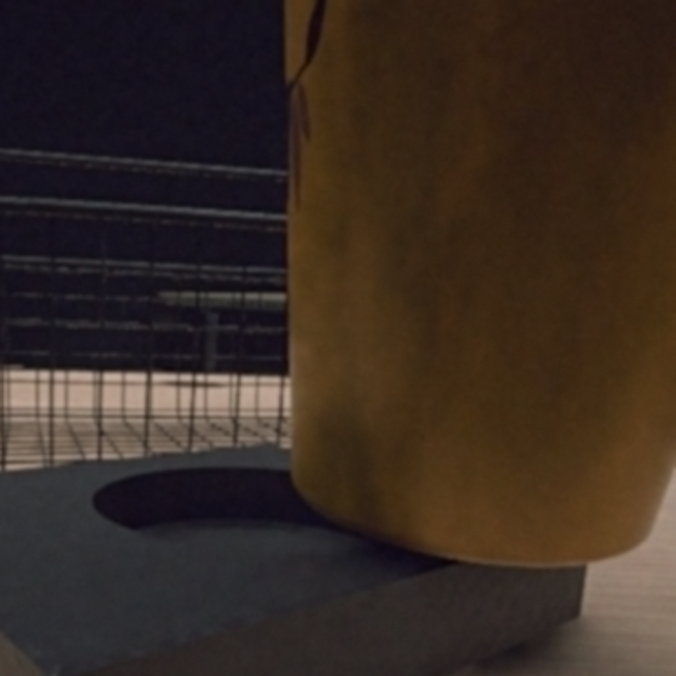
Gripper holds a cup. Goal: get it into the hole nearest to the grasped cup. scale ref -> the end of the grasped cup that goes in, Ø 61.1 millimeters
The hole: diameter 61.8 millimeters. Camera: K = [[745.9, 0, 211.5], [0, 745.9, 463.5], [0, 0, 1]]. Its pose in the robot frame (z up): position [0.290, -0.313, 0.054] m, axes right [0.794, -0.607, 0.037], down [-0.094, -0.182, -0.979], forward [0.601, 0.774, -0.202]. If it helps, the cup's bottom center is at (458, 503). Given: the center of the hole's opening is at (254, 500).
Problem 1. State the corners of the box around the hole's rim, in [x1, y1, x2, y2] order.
[91, 466, 419, 551]
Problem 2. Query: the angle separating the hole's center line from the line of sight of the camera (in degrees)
76°
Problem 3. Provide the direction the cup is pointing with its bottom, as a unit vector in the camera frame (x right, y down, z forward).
[-0.05, 0.96, 0.28]
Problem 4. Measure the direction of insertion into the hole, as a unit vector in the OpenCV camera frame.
[-0.04, 0.98, 0.20]
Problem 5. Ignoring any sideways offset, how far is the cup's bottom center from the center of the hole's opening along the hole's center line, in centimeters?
0.38 cm
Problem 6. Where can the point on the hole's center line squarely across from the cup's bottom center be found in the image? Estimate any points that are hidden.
(255, 481)
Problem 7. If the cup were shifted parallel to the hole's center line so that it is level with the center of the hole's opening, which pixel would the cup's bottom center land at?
(456, 523)
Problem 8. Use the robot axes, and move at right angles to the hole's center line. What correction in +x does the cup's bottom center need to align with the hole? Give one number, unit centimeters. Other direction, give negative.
-2.09
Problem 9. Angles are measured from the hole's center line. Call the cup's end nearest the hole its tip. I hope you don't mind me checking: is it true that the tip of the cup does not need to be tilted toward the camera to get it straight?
No
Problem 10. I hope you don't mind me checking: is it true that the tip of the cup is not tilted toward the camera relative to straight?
Yes
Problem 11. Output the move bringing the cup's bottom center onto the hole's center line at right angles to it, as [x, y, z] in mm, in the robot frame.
[-20.9, 30.5, 0.0]
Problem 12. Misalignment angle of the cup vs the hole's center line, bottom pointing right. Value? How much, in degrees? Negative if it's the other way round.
-2
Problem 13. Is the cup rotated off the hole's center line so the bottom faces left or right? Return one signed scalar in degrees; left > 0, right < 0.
2
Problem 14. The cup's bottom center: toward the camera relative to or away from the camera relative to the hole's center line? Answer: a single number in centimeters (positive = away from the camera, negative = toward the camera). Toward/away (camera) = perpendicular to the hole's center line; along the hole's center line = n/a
-0.43
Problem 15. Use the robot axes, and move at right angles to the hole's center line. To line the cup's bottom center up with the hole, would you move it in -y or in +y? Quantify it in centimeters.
+y, 3.05 cm
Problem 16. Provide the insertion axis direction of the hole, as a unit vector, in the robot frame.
[0.00, 0.00, -1.00]
